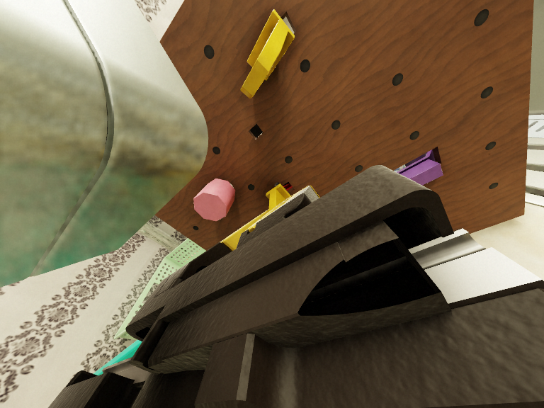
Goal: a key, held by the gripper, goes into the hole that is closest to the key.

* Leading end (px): (281, 189)
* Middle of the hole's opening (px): (283, 191)
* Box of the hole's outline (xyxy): [271, 181, 294, 199]
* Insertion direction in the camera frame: [0.04, -0.55, 0.84]
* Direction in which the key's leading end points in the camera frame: [0.02, -0.59, 0.81]
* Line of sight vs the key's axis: 31°
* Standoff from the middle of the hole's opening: 1 mm
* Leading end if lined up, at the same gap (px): (283, 191)
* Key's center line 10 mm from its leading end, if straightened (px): (282, 194)
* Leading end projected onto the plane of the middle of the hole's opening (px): (281, 188)
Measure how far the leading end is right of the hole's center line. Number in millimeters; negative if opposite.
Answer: -1
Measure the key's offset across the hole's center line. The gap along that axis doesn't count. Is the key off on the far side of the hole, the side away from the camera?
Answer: No
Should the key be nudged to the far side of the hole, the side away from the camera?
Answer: Yes
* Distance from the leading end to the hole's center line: 3 mm
